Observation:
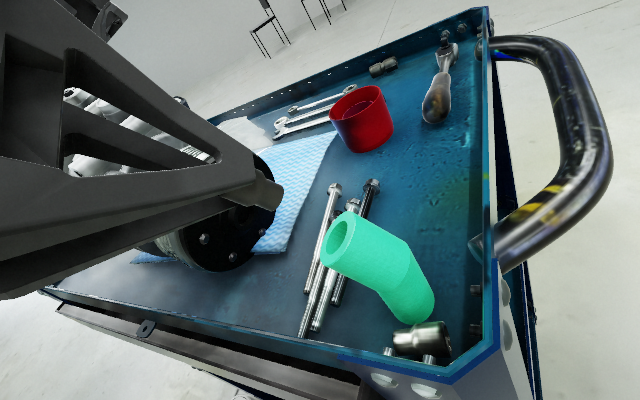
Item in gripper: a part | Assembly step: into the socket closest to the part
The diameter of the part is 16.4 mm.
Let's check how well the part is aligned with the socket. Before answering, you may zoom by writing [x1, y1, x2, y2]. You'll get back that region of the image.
[230, 130, 390, 290]
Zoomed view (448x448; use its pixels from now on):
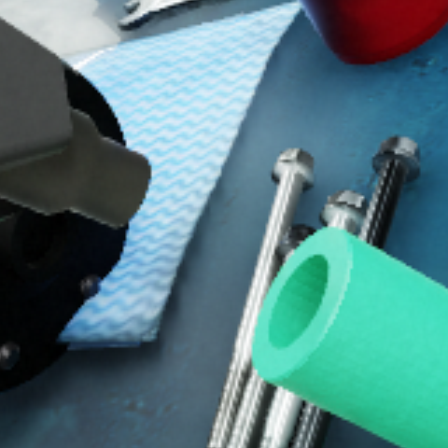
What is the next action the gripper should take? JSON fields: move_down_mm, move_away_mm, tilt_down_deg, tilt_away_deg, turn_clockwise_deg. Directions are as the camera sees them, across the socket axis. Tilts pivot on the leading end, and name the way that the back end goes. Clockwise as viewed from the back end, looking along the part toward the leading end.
{"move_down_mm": 3.0, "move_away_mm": -0.5, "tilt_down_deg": -5, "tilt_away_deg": 12, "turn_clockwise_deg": 0}
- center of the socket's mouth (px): (297, 300)
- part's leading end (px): (132, 192)
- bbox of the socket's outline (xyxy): [268, 253, 329, 349]
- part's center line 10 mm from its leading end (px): (76, 169)
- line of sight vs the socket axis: 67°
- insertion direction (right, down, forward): [0.83, 0.47, 0.30]
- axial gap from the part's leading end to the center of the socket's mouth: 34.0 mm
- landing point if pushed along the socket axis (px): (304, 284)
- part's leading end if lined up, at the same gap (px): (124, 209)
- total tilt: 13°
